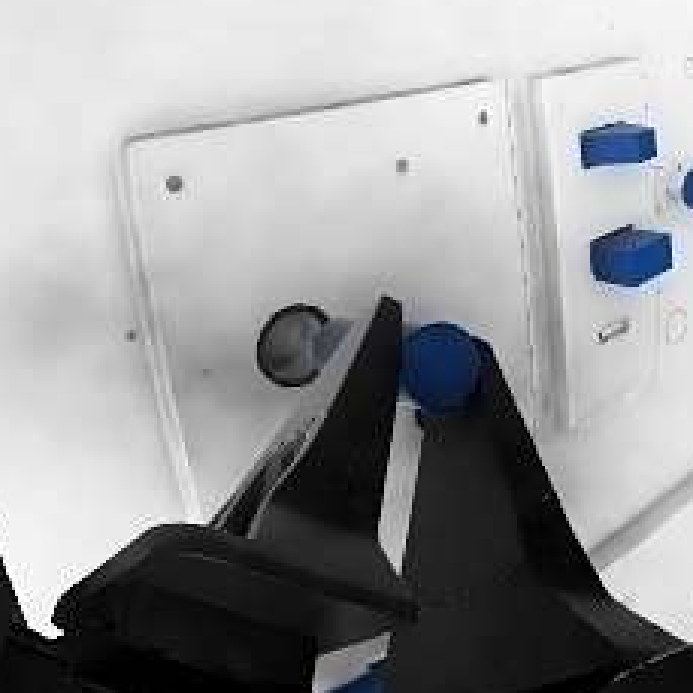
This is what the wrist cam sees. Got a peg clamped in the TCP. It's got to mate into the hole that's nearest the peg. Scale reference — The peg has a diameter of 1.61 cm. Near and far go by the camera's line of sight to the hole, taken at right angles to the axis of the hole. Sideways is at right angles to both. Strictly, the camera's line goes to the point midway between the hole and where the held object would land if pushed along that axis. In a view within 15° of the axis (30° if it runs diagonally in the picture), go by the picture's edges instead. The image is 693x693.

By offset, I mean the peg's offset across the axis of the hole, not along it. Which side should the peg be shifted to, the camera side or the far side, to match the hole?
The camera side, 2.8 mm.

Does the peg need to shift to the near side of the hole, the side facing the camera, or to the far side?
near

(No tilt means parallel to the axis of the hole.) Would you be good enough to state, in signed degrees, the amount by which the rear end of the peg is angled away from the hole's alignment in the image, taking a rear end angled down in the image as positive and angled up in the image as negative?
-5°

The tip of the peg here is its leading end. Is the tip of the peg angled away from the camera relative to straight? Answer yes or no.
yes

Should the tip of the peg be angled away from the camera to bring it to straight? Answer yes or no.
no

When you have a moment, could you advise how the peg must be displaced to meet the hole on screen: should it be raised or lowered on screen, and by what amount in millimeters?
Lowered, 4.3 mm
